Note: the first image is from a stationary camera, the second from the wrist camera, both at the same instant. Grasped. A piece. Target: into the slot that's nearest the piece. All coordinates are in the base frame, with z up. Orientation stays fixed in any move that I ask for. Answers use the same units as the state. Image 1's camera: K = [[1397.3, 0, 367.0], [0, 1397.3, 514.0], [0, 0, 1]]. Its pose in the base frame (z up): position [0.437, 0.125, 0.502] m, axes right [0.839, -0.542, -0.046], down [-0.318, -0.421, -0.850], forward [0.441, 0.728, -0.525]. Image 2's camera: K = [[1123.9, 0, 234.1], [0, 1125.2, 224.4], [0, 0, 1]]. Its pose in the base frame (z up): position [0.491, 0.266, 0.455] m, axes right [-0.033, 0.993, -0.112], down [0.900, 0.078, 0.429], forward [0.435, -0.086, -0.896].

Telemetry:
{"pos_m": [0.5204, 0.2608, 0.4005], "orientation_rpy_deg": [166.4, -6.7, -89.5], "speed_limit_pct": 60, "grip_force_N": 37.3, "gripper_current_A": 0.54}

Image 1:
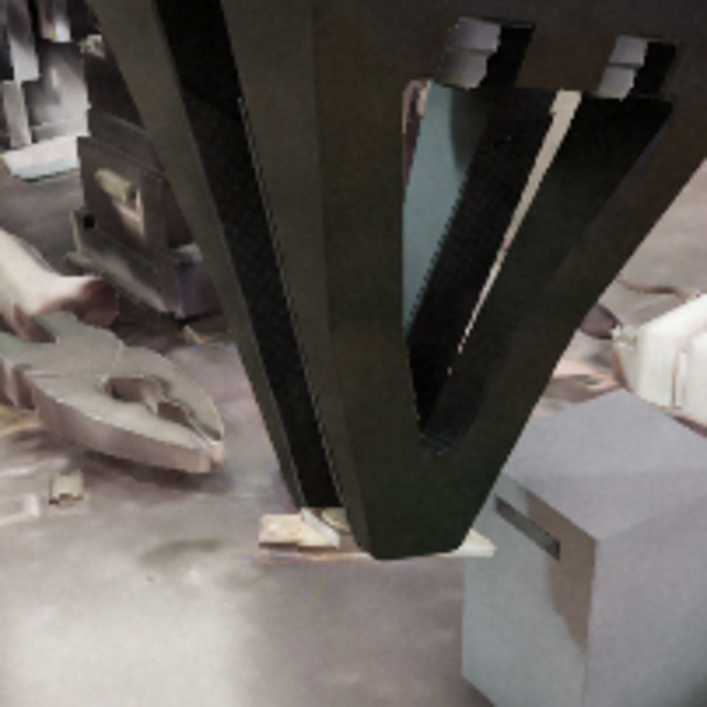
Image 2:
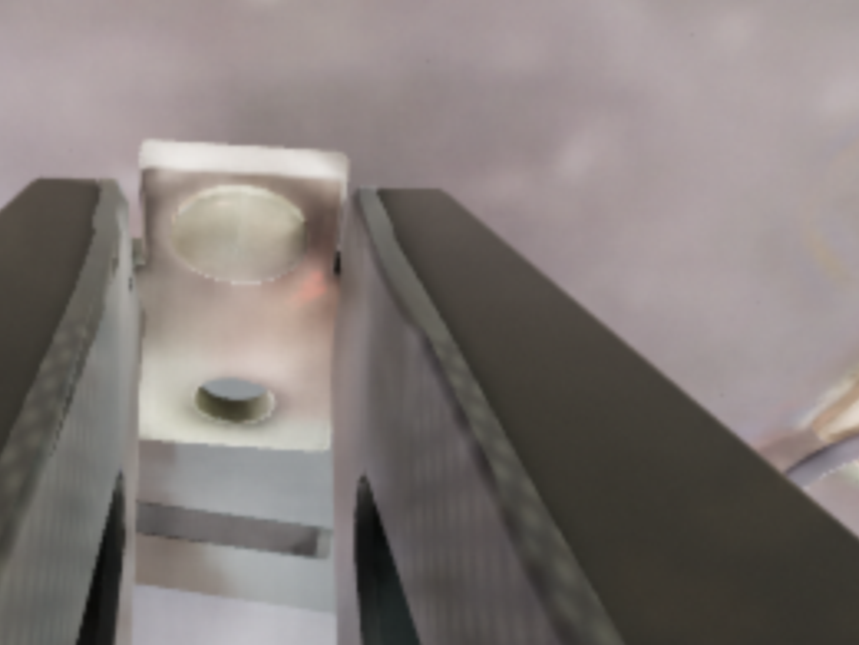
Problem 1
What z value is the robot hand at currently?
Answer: 0.4005

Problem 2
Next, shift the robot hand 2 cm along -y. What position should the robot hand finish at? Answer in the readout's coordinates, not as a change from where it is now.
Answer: [0.5204, 0.2408, 0.4005]

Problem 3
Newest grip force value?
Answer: 37.3 N
